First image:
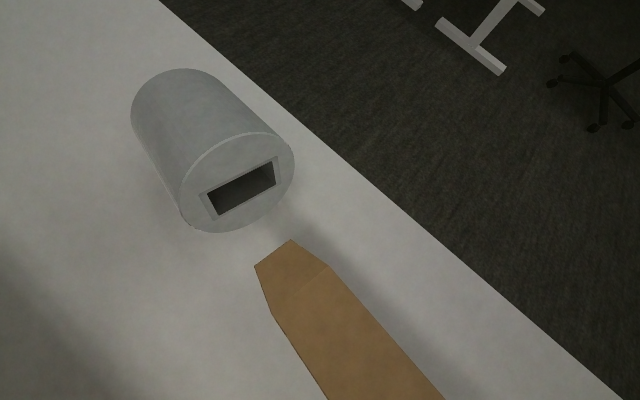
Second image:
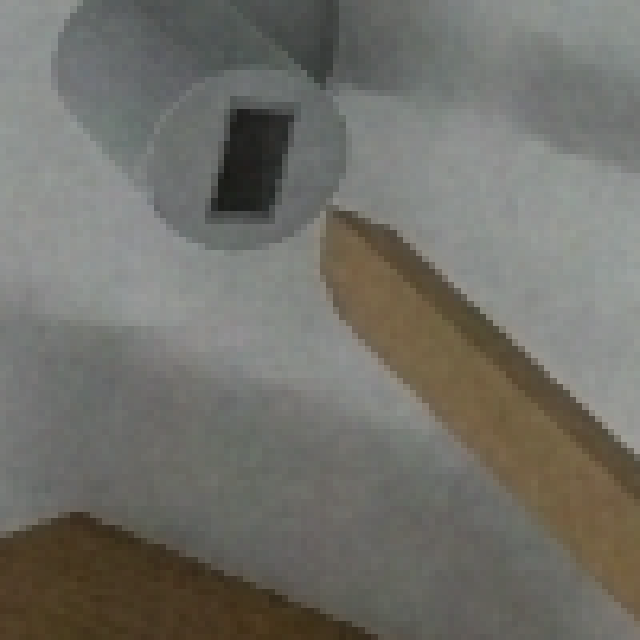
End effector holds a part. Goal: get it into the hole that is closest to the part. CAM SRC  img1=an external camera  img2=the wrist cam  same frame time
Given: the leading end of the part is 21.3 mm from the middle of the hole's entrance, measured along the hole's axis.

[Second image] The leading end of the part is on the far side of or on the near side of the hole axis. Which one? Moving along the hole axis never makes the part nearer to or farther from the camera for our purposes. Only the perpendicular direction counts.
far side
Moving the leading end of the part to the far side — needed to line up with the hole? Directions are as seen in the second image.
no
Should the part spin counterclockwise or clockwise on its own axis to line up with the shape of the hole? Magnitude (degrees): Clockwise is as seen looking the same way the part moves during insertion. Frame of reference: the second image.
clockwise, 5 degrees
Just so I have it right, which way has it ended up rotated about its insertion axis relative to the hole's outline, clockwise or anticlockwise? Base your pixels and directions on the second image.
Anticlockwise
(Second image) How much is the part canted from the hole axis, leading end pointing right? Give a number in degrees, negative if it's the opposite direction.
-1
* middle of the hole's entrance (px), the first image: [245, 188]
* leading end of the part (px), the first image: [273, 253]
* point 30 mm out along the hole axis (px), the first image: [302, 259]
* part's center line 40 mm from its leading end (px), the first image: [376, 388]
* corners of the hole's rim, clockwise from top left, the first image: [206, 193], [272, 160], [276, 184], [218, 216]
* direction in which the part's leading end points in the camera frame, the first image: [-0.63, -0.63, 0.45]
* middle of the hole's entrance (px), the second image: [252, 162]
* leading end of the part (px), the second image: [328, 237]
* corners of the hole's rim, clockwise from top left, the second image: [234, 107], [293, 113], [270, 214], [211, 211]
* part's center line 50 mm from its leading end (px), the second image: [470, 376]
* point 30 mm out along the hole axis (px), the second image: [327, 238]
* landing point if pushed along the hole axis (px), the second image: [276, 184]
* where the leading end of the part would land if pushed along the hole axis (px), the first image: [237, 205]
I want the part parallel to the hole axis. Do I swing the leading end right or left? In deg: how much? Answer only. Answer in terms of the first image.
0 degrees
